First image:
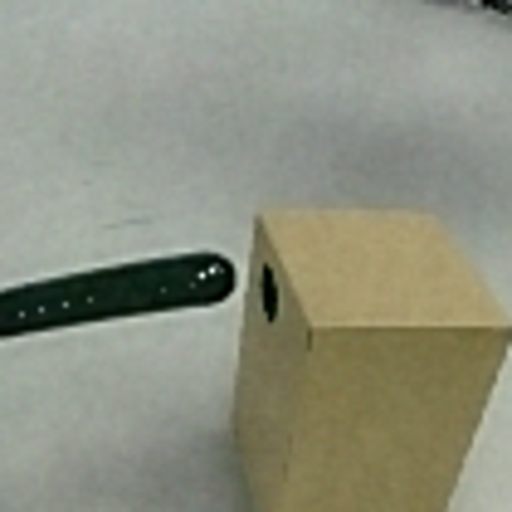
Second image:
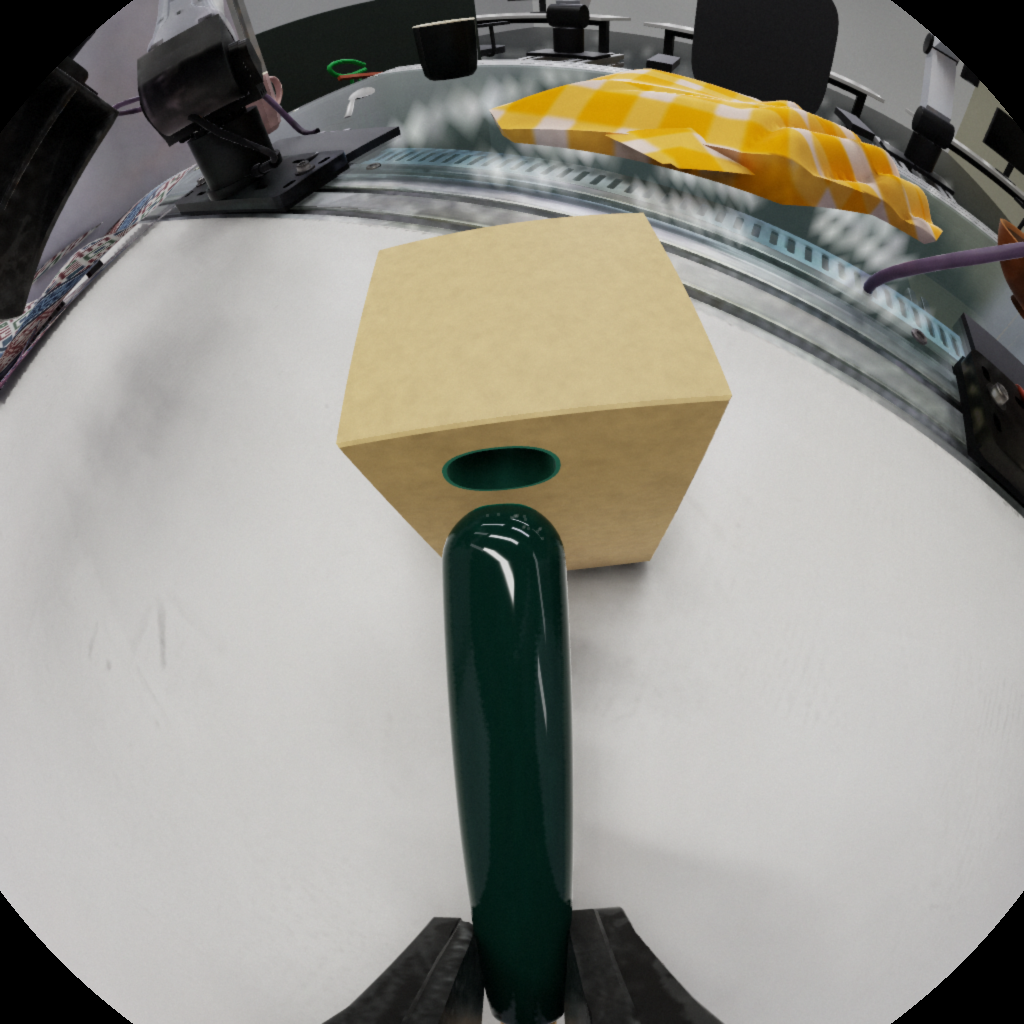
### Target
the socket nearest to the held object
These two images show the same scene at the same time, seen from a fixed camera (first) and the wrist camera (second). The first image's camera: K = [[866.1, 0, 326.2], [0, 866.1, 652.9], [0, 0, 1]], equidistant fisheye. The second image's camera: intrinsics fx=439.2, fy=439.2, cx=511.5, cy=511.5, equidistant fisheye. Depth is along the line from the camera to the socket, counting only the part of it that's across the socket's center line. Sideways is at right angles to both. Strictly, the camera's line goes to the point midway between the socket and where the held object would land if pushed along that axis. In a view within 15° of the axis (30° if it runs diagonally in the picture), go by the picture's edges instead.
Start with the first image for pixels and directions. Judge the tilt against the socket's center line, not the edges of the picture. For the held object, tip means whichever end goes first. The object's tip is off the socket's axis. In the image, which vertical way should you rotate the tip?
Down
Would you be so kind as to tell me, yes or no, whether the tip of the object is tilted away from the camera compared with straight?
No
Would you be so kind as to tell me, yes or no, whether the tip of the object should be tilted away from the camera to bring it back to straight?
Yes
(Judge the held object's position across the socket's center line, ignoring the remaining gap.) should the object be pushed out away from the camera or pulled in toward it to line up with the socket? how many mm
pushed out away from the camera, 3.6 mm
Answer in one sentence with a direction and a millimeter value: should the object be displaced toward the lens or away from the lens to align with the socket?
It should be displaced 3.6 mm away from the lens.
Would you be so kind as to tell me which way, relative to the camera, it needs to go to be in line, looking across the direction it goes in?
Away from the camera
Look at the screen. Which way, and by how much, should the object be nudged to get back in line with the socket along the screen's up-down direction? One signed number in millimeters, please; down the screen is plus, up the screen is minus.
+4.6 mm
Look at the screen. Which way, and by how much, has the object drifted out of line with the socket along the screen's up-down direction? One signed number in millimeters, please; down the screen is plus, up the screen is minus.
-4.6 mm
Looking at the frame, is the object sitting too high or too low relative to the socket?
Too high
